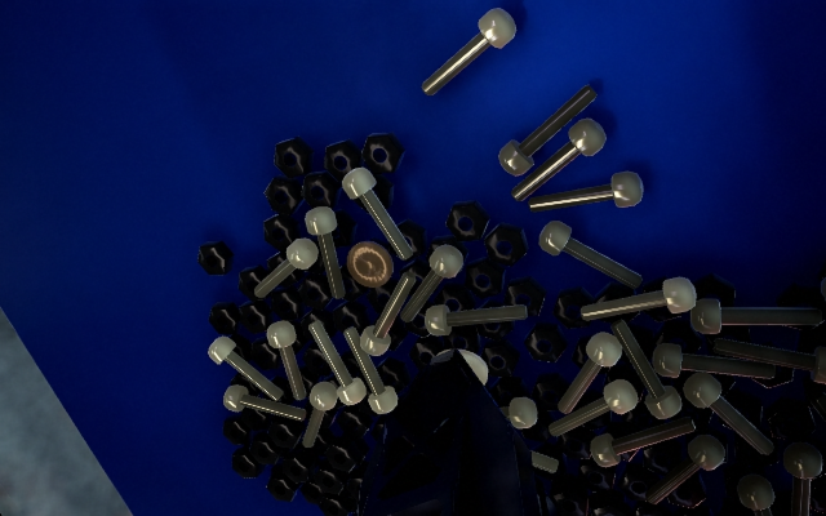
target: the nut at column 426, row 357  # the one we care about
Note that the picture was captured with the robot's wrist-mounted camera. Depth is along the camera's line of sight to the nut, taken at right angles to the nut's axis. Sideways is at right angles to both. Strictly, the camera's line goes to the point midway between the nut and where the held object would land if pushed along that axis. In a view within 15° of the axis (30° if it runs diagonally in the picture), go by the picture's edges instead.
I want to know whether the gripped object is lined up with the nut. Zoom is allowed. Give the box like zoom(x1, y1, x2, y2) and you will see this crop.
zoom(350, 280, 550, 480)
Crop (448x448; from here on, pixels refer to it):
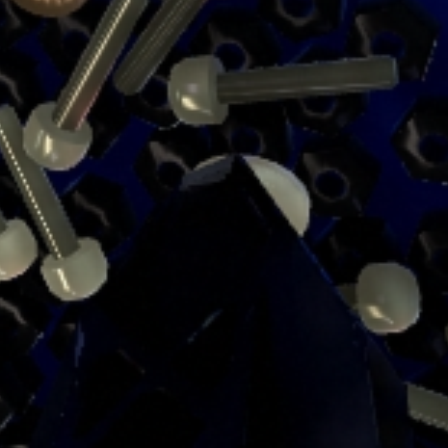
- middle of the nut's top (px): (171, 174)
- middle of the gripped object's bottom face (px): (246, 197)
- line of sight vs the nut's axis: 36.1°
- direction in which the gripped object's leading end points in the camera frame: [0.19, -0.64, 0.74]
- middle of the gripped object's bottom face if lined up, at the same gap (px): (159, 194)
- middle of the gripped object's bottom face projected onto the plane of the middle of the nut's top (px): (257, 177)

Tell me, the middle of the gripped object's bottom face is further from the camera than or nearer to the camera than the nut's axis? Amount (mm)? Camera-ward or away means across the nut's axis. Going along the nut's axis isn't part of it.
nearer, 4.6 mm

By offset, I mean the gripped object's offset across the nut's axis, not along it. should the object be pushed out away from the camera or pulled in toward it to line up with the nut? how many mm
pushed out away from the camera, 4.6 mm

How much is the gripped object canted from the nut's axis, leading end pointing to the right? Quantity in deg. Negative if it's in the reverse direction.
-13.3

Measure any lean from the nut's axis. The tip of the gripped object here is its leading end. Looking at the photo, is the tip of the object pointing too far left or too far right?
It's pointing too far left.

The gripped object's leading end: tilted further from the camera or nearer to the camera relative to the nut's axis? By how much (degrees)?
nearer, 12.6°
